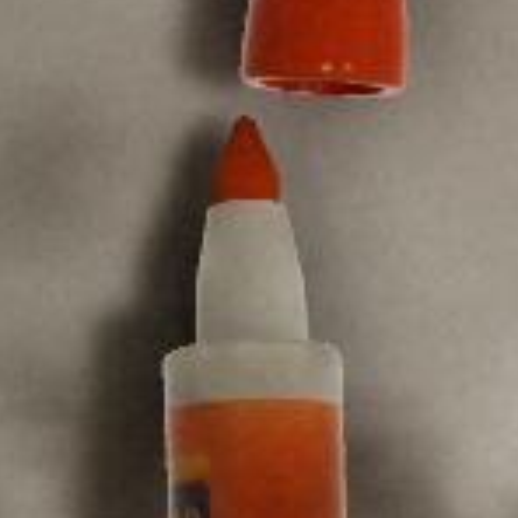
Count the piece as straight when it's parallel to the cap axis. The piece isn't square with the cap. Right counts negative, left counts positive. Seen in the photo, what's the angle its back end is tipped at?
-5.4°
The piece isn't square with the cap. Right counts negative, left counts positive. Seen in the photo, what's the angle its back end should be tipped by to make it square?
5.4°
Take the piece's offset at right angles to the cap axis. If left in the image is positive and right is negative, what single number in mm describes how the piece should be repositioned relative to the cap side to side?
-6.9 mm
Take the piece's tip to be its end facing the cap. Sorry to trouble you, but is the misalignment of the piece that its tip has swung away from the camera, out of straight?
Yes
